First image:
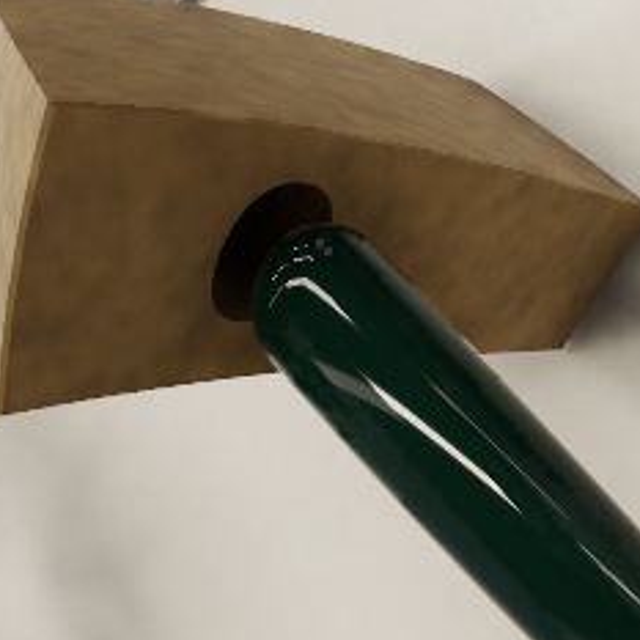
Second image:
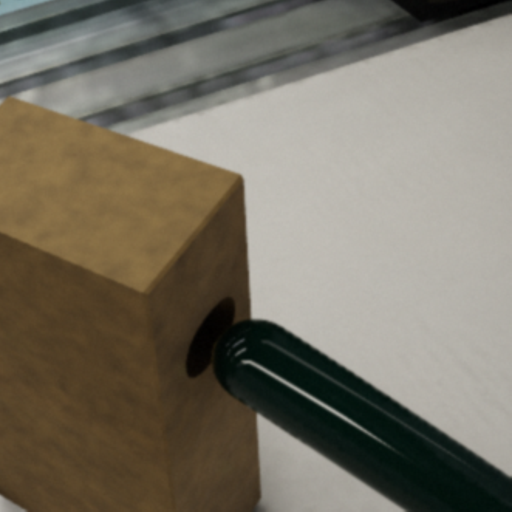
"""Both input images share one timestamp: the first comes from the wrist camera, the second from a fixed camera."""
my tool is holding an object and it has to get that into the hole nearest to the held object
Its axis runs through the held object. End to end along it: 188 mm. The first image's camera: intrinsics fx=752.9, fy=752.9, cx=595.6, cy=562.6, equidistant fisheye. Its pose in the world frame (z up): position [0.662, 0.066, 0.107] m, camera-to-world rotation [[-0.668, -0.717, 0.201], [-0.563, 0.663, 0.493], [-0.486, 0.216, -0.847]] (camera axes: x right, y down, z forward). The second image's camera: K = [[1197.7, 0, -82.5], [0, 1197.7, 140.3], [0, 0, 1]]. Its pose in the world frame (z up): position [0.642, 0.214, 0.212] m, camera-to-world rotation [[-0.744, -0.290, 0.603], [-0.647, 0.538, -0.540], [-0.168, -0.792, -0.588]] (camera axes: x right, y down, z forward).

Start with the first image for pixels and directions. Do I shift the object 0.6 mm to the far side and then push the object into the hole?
Not yet. Tilt the object's back end 11° to the near side, pivoting on its leading end. Then make that move, and push it straight in.
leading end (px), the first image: (280, 257)
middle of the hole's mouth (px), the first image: (271, 254)
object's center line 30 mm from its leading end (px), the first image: (493, 488)
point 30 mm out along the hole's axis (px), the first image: (460, 466)
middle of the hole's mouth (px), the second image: (211, 337)
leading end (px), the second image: (222, 337)
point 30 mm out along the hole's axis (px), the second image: (391, 415)
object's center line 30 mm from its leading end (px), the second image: (390, 449)
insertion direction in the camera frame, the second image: [-0.74, -0.29, 0.60]
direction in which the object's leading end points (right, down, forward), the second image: [-0.70, -0.47, 0.54]
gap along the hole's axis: 1.7 mm
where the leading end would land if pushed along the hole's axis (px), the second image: (213, 333)
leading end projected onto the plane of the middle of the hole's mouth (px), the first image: (272, 248)
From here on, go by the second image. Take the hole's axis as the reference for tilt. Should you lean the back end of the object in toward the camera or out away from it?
toward
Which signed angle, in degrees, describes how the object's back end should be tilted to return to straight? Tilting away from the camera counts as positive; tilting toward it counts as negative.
-4°
